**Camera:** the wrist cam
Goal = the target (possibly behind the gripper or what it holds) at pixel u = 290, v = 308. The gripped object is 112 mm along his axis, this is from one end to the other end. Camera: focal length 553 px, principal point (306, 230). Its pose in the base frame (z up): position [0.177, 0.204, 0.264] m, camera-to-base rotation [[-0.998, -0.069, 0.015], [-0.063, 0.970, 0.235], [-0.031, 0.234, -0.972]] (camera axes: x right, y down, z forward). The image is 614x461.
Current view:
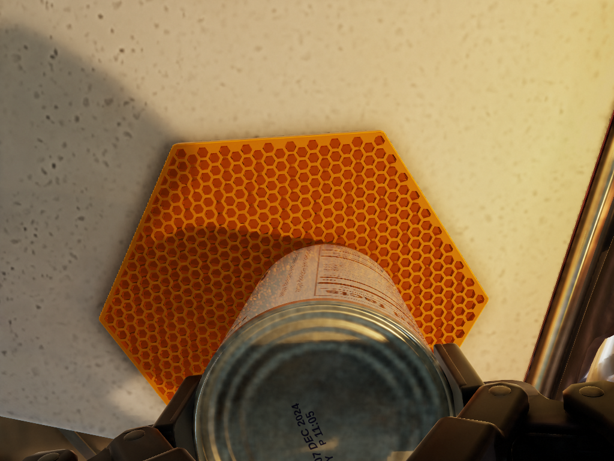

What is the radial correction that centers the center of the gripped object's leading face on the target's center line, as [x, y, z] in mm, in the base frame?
[17.5, -0.7, 0.0]
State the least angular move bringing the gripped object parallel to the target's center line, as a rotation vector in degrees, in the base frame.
[-7, -1, 0]
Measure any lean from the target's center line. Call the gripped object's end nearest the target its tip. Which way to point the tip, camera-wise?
Toward the camera.
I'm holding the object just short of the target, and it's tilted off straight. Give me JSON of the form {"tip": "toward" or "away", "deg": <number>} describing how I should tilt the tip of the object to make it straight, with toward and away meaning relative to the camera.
{"tip": "toward", "deg": 7}
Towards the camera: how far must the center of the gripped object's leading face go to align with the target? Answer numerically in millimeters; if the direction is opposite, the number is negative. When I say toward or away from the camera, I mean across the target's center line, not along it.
1
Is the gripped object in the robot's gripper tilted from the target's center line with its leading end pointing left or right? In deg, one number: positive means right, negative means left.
1
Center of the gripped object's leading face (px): (325, 320)
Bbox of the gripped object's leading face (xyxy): [249, 243, 403, 394]
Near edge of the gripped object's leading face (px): (332, 243)
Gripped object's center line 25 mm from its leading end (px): (325, 336)
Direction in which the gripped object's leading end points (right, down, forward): [0.04, -0.11, 0.99]
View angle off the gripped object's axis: 16 degrees
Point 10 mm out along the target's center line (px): (289, 316)
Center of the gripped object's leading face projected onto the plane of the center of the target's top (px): (325, 312)
